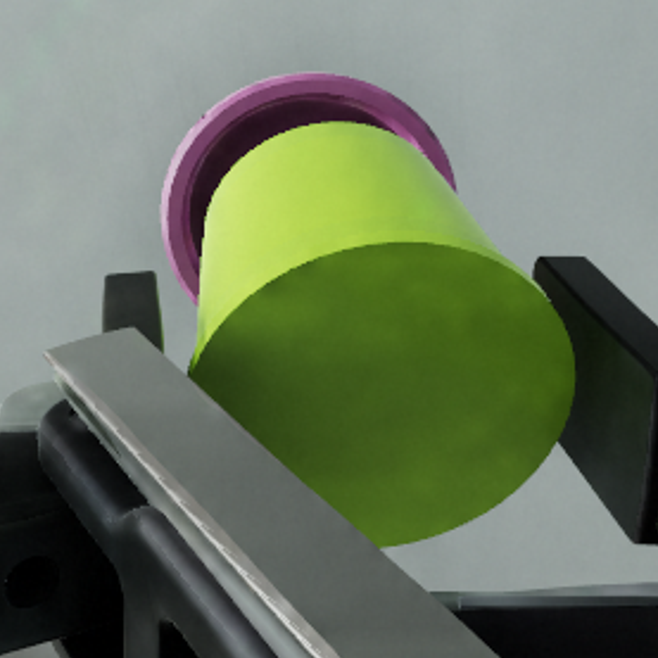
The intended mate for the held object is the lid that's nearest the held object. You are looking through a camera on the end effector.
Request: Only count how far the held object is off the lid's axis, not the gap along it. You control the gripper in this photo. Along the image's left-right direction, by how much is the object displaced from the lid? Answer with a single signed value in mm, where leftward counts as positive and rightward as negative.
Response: +1.2 mm
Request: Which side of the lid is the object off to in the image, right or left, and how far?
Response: Left, 1.2 mm
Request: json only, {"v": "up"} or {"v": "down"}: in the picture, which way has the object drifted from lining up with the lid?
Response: {"v": "up"}
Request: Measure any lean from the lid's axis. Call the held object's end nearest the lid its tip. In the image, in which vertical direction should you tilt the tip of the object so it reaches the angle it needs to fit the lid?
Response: Down
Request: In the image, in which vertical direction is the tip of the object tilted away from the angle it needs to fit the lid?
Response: Up
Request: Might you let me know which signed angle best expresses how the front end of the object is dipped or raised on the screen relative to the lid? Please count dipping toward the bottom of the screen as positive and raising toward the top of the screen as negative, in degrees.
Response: -17°
